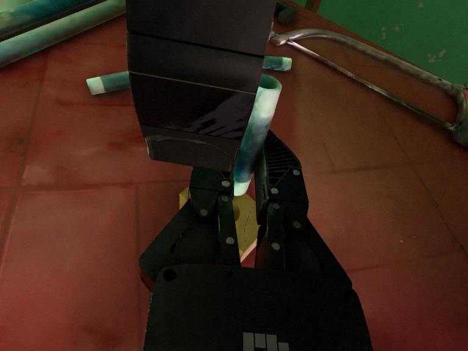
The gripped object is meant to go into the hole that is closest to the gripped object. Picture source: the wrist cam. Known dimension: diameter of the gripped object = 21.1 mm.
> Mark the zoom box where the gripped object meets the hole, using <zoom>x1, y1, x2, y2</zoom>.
<zoom>140, 110, 290, 260</zoom>
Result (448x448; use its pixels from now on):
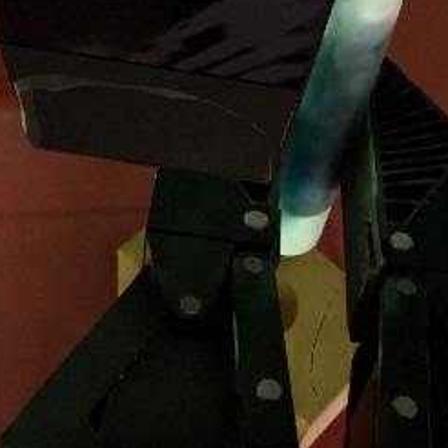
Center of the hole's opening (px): (260, 303)
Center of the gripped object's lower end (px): (283, 228)
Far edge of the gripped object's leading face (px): (291, 203)
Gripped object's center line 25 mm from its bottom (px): (302, 163)
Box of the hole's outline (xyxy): [222, 269, 297, 339]
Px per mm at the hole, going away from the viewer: 3.0
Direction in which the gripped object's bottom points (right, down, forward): [-0.18, 0.68, 0.71]
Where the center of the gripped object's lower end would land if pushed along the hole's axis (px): (265, 285)
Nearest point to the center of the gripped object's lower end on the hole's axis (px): (277, 248)
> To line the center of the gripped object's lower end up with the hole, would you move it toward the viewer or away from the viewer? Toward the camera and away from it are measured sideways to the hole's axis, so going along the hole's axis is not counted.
Toward
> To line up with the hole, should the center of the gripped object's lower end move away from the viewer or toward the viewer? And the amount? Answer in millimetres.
6.4 mm toward
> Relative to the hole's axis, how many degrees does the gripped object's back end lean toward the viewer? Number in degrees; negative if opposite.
-10
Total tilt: 10°
